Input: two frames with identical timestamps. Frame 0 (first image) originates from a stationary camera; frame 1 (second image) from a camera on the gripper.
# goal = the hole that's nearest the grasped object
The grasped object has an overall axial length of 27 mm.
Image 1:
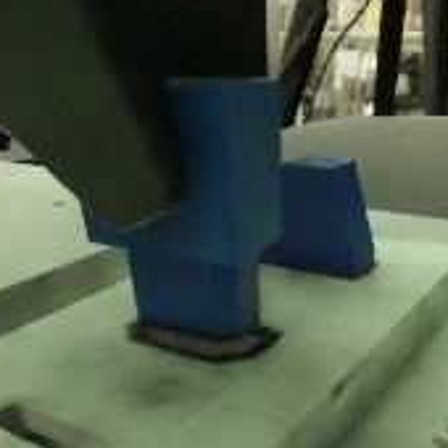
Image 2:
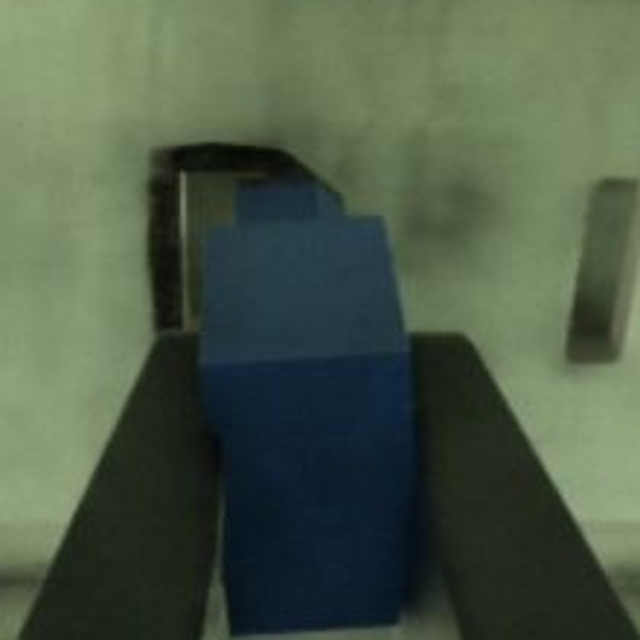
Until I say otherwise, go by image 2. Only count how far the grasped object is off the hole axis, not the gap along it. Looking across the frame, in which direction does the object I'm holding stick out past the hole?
To the right.
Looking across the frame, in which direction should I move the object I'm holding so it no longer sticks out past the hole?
To the left.
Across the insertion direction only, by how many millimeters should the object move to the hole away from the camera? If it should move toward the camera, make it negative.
+3 mm
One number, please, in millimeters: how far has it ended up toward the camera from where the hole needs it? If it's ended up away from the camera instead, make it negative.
+3 mm
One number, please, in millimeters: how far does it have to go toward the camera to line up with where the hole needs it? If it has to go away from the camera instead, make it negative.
-3 mm
